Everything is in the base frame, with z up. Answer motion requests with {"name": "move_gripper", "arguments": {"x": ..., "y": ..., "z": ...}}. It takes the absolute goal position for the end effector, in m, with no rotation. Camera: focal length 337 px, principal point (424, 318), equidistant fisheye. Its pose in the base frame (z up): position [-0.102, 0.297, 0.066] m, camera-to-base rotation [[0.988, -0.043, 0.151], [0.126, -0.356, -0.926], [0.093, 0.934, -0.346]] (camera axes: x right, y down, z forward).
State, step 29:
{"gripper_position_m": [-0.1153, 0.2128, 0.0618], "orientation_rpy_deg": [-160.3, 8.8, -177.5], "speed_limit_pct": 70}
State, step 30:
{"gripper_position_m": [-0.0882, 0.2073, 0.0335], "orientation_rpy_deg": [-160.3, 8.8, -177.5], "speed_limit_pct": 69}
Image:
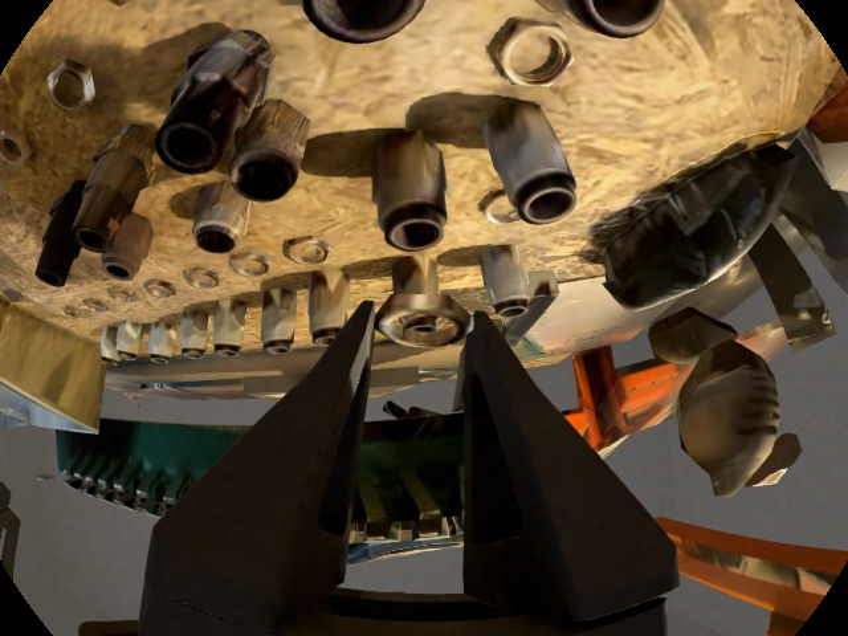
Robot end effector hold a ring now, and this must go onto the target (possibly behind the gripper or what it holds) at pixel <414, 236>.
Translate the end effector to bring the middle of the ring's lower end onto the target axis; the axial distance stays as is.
{"name": "move_gripper", "arguments": {"x": -0.0870, "y": 0.1981, "z": 0.0335}}
